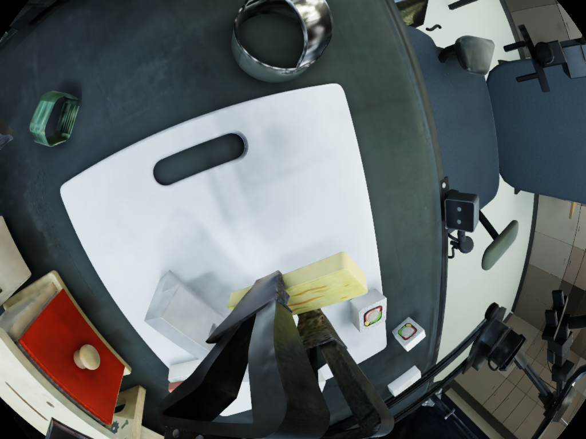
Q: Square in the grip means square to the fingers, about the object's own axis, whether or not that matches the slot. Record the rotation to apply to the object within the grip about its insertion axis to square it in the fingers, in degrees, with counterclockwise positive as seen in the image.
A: -6°
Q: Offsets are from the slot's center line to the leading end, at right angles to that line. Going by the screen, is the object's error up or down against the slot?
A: The error is up on the screen.
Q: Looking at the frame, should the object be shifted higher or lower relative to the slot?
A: Lower
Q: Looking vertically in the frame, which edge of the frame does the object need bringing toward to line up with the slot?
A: The bottom edge
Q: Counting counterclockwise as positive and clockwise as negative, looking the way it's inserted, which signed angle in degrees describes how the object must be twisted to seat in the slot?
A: -10°
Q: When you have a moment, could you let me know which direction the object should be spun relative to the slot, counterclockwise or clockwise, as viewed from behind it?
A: Clockwise
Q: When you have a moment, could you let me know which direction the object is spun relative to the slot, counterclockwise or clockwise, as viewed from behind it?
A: Counterclockwise
